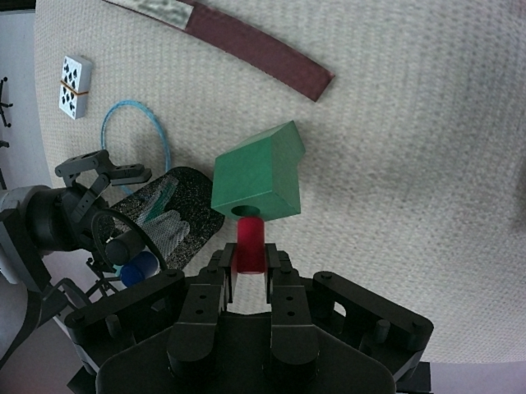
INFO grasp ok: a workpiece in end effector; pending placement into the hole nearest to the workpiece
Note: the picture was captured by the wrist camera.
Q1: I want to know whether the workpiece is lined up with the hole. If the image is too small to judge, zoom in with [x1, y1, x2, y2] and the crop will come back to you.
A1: [200, 180, 300, 280]
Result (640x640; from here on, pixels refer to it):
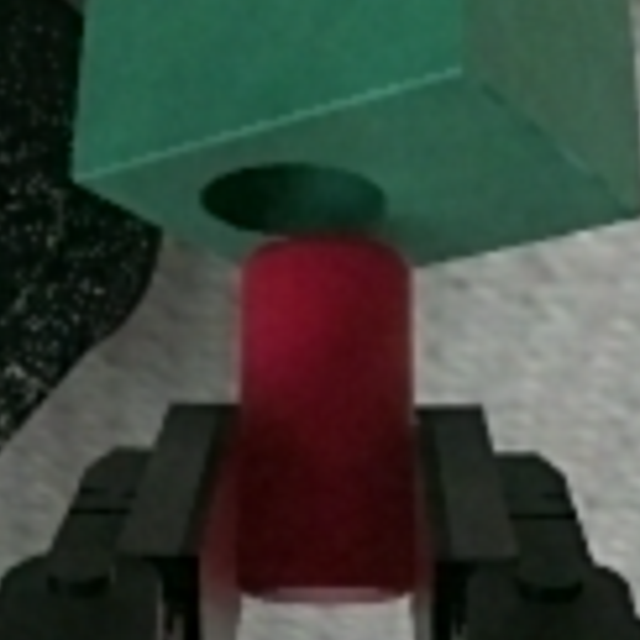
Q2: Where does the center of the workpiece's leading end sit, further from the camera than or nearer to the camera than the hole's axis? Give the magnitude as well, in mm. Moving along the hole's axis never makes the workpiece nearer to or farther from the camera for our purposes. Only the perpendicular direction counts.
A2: 8.0 mm further
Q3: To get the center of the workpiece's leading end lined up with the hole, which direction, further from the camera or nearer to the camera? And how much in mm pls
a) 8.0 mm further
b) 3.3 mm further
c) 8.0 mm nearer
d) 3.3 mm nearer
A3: c
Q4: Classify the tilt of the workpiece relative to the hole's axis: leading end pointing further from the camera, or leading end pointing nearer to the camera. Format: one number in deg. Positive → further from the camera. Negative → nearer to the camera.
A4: -1
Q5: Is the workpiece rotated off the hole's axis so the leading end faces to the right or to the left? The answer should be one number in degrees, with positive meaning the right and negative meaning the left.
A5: 0
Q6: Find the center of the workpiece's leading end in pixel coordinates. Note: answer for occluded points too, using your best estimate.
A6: (326,259)
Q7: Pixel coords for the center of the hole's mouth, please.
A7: (293,201)
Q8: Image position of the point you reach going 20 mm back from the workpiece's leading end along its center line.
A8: (326,449)
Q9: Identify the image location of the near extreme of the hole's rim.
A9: (293,163)
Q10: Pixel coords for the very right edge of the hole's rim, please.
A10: (387,203)
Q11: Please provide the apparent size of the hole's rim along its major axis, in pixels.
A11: 187
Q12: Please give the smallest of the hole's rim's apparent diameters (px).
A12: 72
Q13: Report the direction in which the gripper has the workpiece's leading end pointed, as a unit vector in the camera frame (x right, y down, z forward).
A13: [-0.02, -0.91, 0.42]
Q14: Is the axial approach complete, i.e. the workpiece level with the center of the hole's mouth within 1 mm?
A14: No
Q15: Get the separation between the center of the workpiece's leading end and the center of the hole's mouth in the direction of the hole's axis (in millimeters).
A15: 3.0
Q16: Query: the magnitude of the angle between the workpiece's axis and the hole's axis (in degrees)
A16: 1
